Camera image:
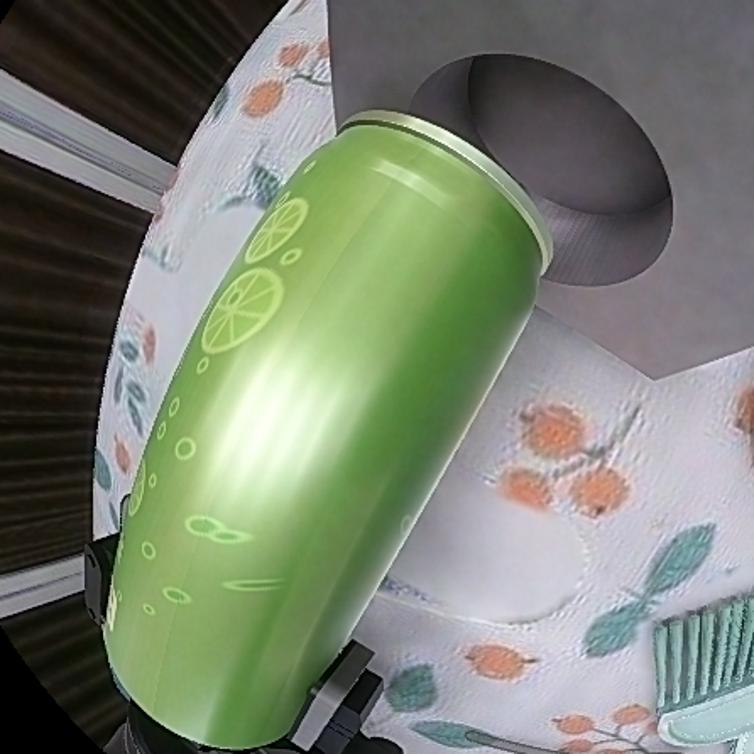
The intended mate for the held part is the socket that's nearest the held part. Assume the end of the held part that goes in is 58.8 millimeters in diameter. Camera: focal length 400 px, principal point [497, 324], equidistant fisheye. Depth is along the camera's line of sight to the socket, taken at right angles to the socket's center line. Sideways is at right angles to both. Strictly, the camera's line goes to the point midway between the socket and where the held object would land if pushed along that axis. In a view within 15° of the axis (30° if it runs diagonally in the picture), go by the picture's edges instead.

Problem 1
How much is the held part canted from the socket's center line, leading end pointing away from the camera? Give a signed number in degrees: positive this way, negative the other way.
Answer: -10
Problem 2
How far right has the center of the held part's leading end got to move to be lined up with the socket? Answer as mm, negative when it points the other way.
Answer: +12.9
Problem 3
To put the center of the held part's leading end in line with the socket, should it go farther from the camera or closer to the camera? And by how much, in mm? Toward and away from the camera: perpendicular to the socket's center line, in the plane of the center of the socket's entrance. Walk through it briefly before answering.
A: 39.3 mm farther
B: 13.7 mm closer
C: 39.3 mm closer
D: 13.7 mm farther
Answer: Leading end at [440, 202], socket at [526, 190]
Gap along the axis ≈ 6.1 mm
Pushed straight in, it lands at [455, 185]
Its miss has a component of 38.6 px farther from the camera
Scale that way ≈ 2.82 px/mm
Offset = 38.6 / 2.82 = 13.7 mm
Answer: B
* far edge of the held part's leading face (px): [423, 234]
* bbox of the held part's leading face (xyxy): [341, 109, 553, 273]
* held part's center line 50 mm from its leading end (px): [316, 399]
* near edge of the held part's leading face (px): [472, 145]
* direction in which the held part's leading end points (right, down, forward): [0.49, -0.85, 0.20]
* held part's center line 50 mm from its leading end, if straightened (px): [300, 393]
